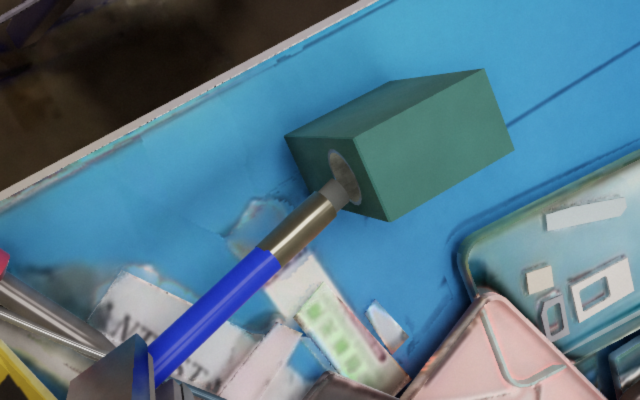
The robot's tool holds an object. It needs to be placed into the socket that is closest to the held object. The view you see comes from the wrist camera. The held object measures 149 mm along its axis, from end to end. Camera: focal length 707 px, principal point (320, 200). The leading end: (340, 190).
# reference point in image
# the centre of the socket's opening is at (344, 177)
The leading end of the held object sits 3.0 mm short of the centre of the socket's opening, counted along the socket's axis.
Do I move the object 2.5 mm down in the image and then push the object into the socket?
Not yet. That move goes the wrong way. Swing the object's tail end 13° up in the image and 4° away from the camera, pivoting on its leading end. Shift the object 2.5 mm up in the image. Then guide it straight in.
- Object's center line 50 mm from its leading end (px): (203, 318)
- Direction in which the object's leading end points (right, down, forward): [0.69, -0.64, 0.33]
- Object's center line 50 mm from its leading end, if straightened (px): (175, 281)
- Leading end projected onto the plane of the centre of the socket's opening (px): (349, 185)
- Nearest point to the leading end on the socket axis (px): (335, 182)
